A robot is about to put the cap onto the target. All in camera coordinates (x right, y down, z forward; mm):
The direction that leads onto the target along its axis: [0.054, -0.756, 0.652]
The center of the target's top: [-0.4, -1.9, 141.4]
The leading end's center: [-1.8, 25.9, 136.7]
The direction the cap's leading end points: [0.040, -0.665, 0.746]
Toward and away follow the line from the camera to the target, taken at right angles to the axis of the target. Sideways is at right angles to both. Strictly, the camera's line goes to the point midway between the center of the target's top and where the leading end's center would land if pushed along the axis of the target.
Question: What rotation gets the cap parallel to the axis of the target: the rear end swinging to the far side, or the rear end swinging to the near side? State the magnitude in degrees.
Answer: far side, 7.5°

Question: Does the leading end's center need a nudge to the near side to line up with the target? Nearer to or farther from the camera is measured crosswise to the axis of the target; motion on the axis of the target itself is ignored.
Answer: yes

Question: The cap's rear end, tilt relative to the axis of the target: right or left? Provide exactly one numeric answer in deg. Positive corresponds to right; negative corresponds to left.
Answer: 0.4
